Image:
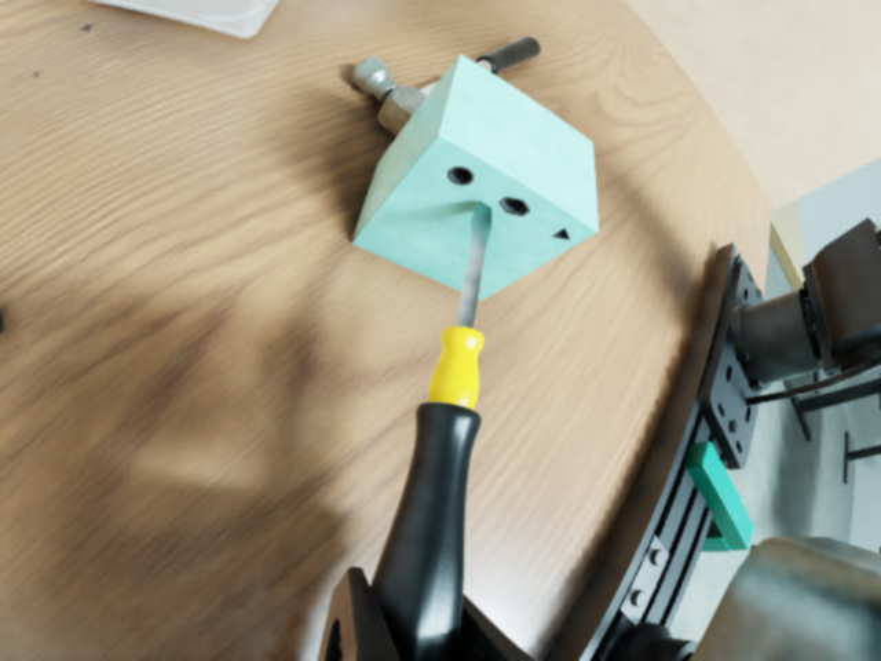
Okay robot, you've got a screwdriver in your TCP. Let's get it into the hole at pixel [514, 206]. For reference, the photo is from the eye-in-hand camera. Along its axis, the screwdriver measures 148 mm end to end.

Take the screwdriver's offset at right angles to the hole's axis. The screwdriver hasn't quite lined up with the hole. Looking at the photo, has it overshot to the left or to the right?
It has overshot to the left.
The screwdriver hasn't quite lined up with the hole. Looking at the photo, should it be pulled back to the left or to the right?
It should be pulled back to the right.
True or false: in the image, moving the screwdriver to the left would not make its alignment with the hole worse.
False
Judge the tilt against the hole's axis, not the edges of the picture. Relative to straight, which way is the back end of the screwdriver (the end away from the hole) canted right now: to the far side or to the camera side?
Far side
